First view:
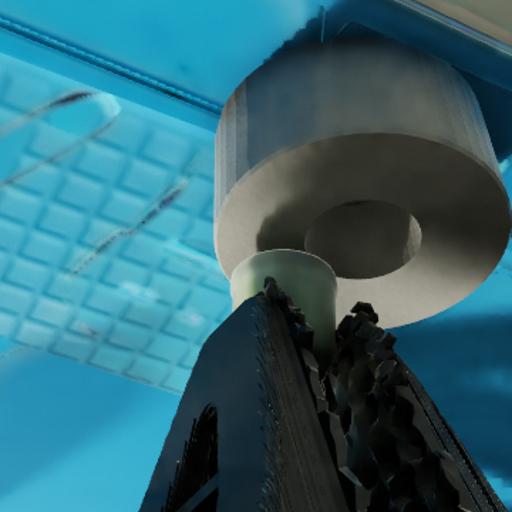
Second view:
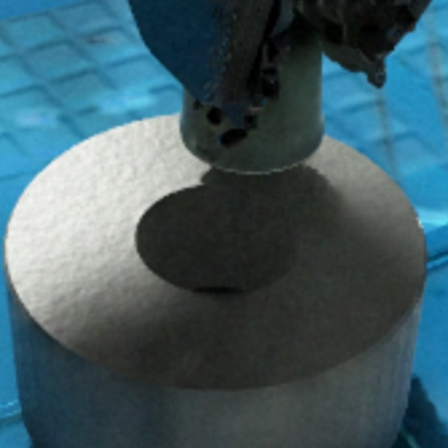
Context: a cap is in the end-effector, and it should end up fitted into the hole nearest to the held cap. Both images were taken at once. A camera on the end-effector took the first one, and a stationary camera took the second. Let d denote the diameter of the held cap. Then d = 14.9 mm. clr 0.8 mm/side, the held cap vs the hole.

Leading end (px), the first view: (283,282)
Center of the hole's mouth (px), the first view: (362,241)
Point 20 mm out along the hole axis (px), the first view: (381,365)
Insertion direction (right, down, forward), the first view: [-0.01, -0.60, 0.80]
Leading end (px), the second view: (252,131)
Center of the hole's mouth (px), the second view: (219,237)
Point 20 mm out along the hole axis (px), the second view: (222,70)
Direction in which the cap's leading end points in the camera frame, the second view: [-0.06, 0.77, 0.64]
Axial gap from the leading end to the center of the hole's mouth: 0.0046 m
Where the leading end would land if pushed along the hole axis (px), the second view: (250,166)
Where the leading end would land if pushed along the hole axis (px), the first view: (281,256)
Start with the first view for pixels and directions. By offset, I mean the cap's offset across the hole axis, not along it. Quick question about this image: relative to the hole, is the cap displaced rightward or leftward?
It's displaced leftward.
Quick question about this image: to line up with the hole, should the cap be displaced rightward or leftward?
It should be displaced rightward.
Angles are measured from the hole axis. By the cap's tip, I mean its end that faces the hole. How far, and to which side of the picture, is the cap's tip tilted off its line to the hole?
3° to the right
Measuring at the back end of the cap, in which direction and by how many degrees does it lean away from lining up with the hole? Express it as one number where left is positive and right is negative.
+3°
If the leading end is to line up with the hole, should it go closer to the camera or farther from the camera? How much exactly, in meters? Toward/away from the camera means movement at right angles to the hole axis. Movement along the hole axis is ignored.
Closer, 0.0018 m
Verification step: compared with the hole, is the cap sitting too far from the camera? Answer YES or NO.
YES
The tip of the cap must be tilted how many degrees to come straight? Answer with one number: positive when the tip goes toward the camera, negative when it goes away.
-3°
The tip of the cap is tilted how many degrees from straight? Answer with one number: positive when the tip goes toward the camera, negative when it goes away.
+3°
